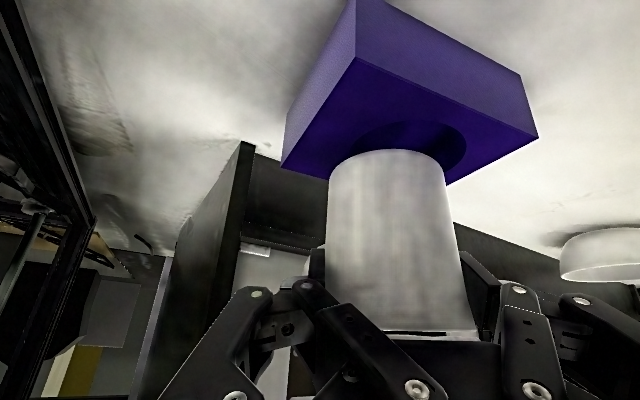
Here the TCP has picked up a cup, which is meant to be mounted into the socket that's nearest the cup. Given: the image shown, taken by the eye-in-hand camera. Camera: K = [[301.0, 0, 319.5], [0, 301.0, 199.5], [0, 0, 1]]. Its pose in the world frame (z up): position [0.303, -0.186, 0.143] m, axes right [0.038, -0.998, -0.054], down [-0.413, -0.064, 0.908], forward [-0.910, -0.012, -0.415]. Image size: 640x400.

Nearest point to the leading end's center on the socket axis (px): [405, 173]
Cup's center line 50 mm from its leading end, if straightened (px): [387, 260]
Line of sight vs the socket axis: 58 deg
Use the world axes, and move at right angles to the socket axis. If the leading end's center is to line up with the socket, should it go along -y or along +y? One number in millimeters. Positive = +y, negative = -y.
-12
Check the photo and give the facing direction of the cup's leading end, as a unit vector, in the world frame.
[0.03, 0.03, -1.00]
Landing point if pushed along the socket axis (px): [383, 158]
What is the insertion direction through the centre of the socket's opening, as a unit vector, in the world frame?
[0.00, 0.00, -1.00]
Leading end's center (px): [383, 174]
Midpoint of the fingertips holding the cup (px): [384, 261]
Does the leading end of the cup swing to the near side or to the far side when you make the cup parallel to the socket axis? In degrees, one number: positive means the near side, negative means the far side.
-2
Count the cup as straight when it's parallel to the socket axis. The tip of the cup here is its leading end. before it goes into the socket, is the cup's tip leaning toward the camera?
yes
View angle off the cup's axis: 63 deg
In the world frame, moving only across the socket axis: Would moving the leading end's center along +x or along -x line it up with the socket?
+x
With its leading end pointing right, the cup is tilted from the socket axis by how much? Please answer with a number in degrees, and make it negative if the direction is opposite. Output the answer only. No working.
-1
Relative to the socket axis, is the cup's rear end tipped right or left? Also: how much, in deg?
Right, 1 deg
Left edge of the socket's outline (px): [348, 162]
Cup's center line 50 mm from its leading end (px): [389, 261]
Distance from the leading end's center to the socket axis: 12 mm
